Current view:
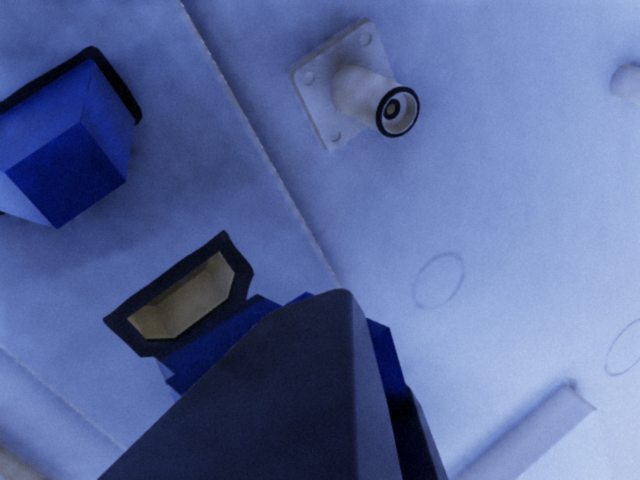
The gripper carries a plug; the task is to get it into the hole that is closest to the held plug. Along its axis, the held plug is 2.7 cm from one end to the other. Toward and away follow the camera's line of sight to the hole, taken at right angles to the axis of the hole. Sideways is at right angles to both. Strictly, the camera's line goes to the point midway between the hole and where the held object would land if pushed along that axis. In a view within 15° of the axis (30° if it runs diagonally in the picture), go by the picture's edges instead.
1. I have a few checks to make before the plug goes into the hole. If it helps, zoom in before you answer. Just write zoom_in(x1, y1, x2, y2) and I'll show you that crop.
zoom_in(40, 170, 340, 470)
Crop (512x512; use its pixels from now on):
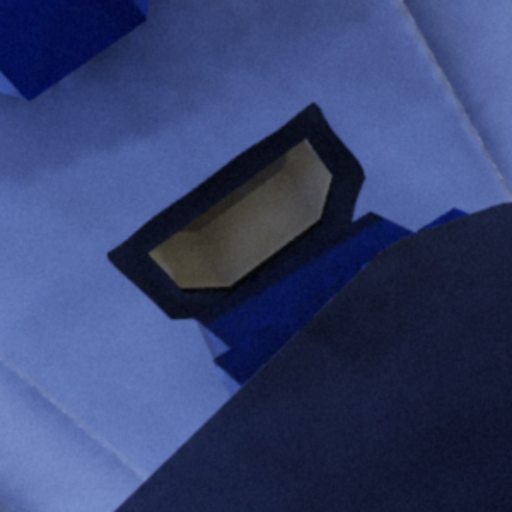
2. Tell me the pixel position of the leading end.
(303,301)
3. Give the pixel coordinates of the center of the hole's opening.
(250,226)
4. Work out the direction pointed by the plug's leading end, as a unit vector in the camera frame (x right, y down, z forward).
[-0.58, -0.18, 0.79]
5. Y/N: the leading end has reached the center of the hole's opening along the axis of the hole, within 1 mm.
No
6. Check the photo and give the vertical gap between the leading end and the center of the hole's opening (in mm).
20.4 mm
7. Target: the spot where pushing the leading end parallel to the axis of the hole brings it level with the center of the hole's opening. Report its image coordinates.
(223,181)
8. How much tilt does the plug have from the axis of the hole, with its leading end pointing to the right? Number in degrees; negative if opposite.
-12
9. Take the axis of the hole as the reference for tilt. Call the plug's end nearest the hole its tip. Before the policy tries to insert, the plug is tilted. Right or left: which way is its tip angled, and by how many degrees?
Left, 12 degrees
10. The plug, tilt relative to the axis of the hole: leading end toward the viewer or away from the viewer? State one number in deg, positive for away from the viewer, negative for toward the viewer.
11
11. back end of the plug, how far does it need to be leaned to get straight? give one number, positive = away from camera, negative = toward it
+11°
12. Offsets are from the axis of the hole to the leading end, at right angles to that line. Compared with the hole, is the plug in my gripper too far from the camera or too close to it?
It's too close to the camera.
